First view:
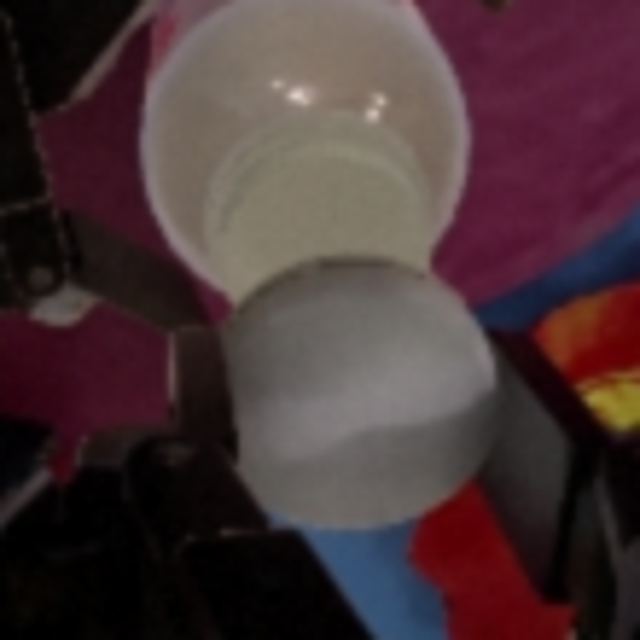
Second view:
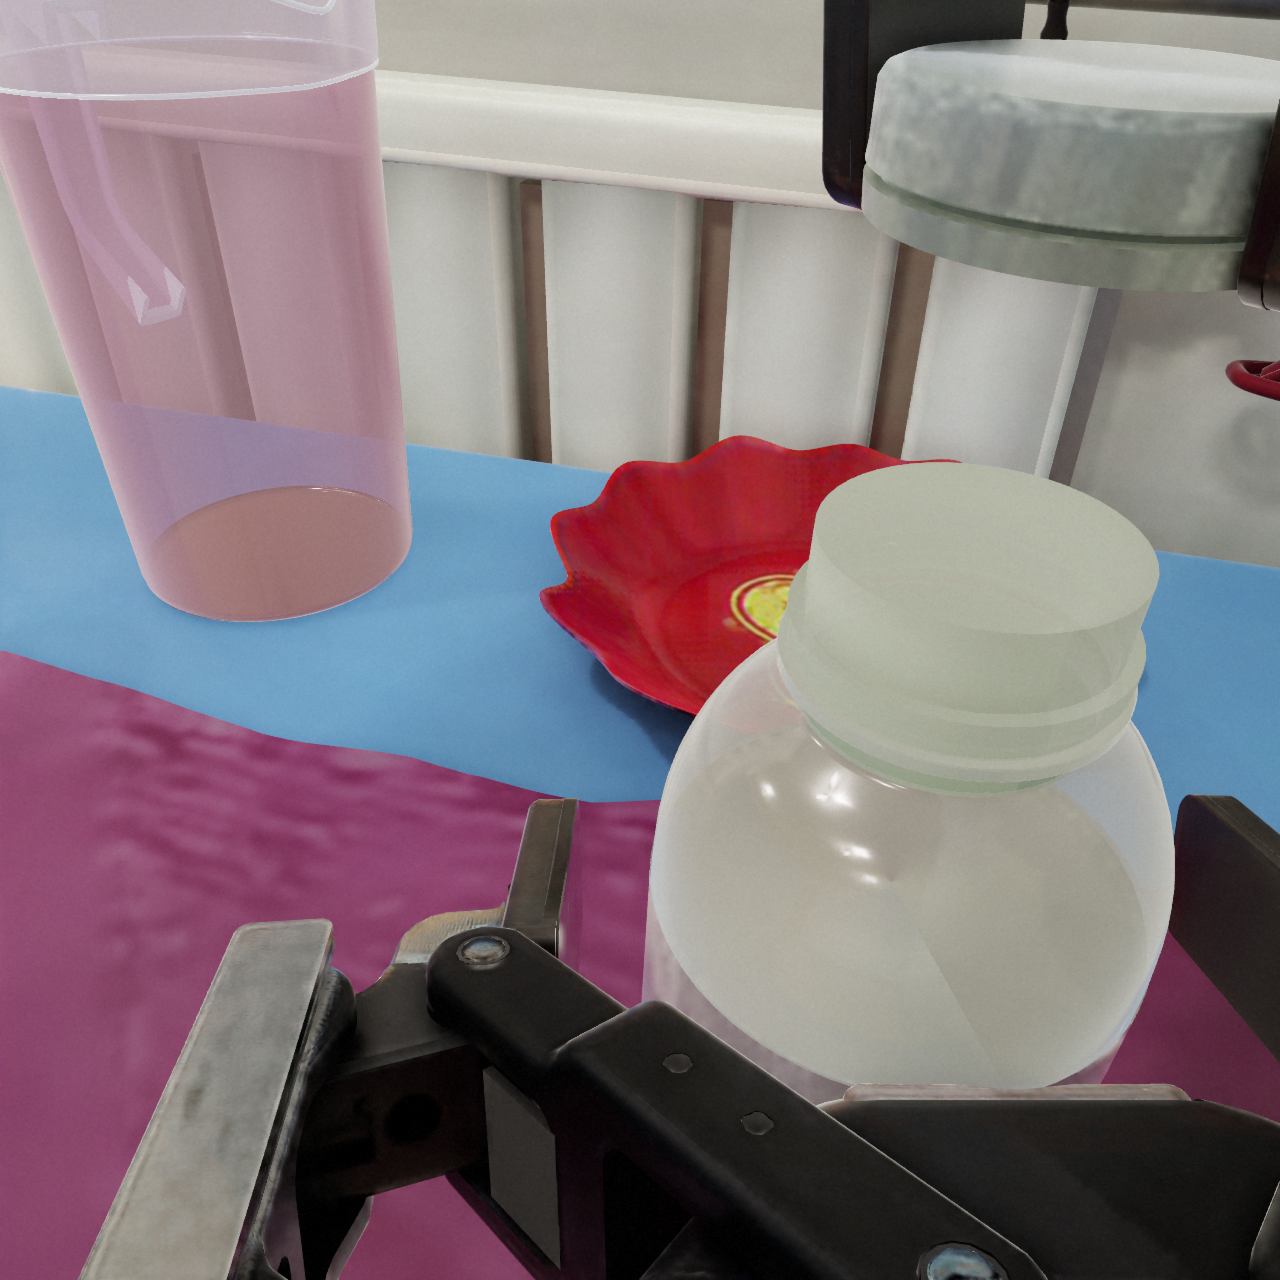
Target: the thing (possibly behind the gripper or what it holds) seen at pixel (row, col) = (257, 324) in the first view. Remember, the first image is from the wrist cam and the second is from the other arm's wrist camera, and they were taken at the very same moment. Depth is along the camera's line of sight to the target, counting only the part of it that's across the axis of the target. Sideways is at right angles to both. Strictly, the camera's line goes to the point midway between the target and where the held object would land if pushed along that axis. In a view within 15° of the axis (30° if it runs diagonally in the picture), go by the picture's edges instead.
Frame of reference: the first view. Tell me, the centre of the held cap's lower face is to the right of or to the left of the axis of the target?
left
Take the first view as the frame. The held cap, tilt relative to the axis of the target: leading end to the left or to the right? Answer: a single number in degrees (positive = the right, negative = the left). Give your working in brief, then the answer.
Leading end at [344, 375]
10 mm back along its center line: [353, 414]
If it were straight, that would be at [354, 414]
The difference has a component of 0.5 px to the left
At about 7.46 px/mm, that's 0.5 / 7.46 = 0.1 mm
Its back end leans asin(0.1 / 10) = 1° that way, so its leading end points to the right
=> 1
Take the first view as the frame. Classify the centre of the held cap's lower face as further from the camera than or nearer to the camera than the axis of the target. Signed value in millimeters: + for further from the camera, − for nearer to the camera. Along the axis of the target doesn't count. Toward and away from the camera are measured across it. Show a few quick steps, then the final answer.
The first view: leading end at [344, 375], target at [324, 257]
The second view: leading end at [1083, 219], target at [981, 537]
Let g be the gap along the axis, d the offset away from the first view's camera, and s the offset to the right in the first view
s ≈ -1.6 mm
In the first view it looks 17.1 mm out along the axis: 0.45 g + 0.89 d + 0.01 s = 17.1
In the second view it looks 29.2 mm out along the axis: 0.88 g + 0.46 d + 0.12 s = 29.2
Solving: g = 31.7 mm, d = 3.2 mm
=> 3.2
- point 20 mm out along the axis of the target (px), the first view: [340, 315]
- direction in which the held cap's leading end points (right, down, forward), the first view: [0.06, -0.47, 0.88]
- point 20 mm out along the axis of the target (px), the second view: [1023, 353]
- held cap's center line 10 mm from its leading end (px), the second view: [1114, 95]
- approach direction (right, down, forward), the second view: [-0.01, 0.81, 0.59]
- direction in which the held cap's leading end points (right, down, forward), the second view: [-0.02, 0.81, 0.59]
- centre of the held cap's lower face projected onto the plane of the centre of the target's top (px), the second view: [1006, 529]
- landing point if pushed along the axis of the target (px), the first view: [319, 276]
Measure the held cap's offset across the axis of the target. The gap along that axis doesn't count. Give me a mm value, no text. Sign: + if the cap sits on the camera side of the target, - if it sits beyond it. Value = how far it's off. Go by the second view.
-2.7
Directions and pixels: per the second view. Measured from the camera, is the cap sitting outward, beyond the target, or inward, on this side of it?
Outward
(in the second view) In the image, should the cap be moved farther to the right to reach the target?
No
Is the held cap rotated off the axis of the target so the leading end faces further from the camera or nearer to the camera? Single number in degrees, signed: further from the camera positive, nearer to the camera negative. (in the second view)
0
